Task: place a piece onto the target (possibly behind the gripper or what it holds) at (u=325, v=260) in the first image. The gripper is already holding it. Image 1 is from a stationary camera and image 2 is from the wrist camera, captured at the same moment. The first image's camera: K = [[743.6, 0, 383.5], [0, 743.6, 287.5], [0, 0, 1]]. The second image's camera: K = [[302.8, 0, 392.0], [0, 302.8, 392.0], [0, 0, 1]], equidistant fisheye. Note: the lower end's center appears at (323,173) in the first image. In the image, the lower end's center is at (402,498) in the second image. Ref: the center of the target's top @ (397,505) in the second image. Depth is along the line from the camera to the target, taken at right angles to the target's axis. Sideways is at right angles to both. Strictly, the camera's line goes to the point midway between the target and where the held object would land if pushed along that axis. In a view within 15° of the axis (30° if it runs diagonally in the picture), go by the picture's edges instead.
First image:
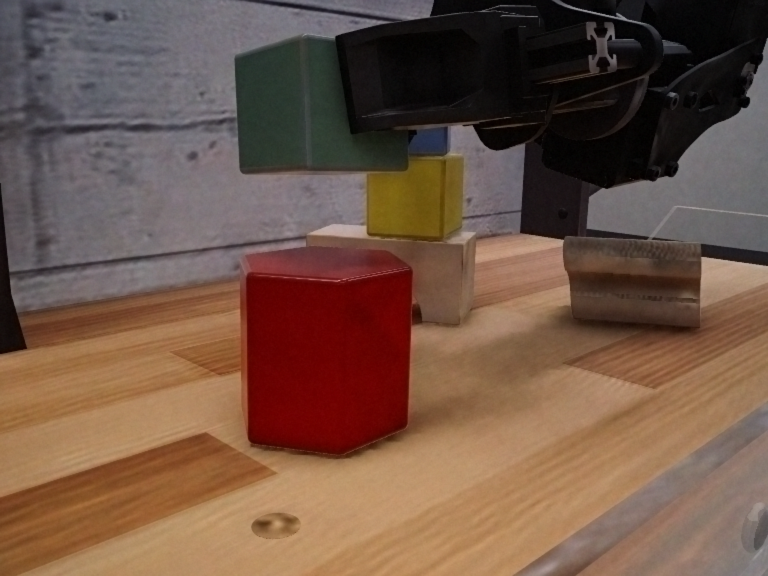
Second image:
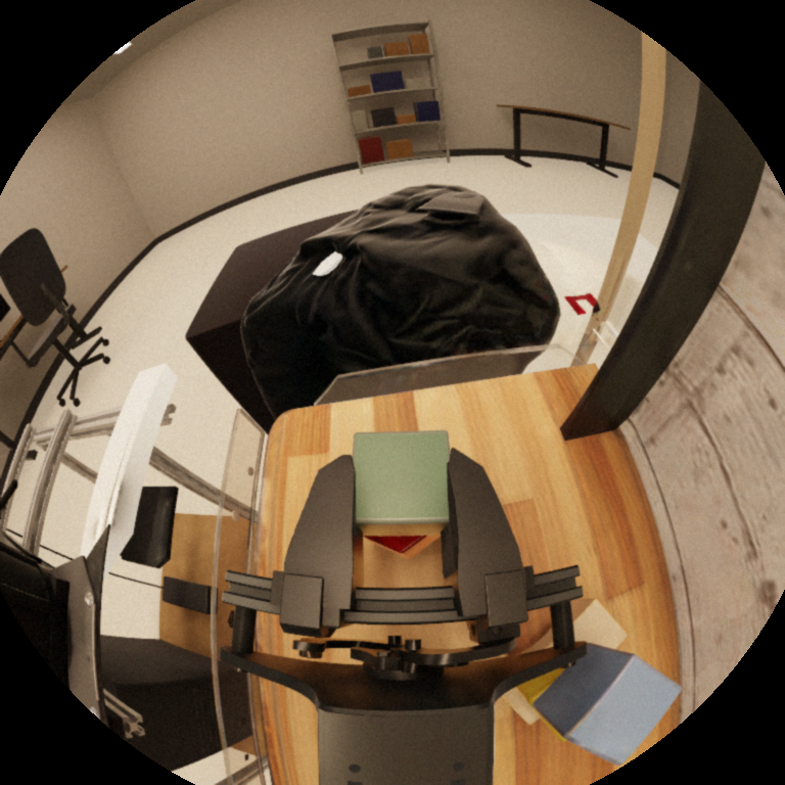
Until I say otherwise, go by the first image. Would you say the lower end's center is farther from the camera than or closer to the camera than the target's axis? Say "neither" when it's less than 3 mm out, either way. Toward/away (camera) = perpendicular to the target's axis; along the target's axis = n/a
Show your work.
The first image: lower end at (323,173), target at (325,260)
The second image: lower end at (402,498), target at (397,505)
Let g be the gap along the axis, d the offset away from the first image's camera, and s the offset to the right in the first image
s ≈ -0.4 mm
In the first image it looks 20.4 mm out along the axis: 0.98 g + 0.19 d = 20.4
In the second image it looks 1.3 mm out along the axis: 0.29 g - 0.85 d - 0.45 s = 1.3
Solving: g = 19.8 mm, d = 5.4 mm
Answer: farther

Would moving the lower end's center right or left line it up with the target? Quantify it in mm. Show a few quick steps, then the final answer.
Lower end at (323,173), target at (325,260)
Gap along the axis ≈ 19.8 mm
Pushed straight on, it lands at (323,255)
Its miss has a component of 1.7 px left
Scale that way ≈ 4.21 px/mm
Offset = 1.7 / 4.21 = 0.4 mm
Answer: 0.4 mm right

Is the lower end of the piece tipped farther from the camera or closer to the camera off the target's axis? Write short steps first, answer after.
If it were straight, the piece would be seen about 86° from end-on
It's seen about 91° from end-on
Its top leans 91 - 86 = 5° farther from the camera, so its lower end points closer to the camera
Answer: closer
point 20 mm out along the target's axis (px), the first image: (325,174)
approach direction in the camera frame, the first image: [-0.02, 0.97, 0.22]
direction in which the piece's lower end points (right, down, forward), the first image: [0.01, 0.99, 0.13]
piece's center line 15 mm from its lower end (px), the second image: (401,487)
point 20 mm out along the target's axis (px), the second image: (389,491)
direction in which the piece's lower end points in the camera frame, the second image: [0.06, 0.56, 0.82]
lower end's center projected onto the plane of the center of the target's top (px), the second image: (407,511)

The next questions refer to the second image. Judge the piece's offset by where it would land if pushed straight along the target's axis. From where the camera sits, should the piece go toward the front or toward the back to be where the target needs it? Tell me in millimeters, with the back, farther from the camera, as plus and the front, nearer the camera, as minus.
+4.6 mm

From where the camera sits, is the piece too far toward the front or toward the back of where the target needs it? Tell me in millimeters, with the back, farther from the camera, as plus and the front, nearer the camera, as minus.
-4.6 mm
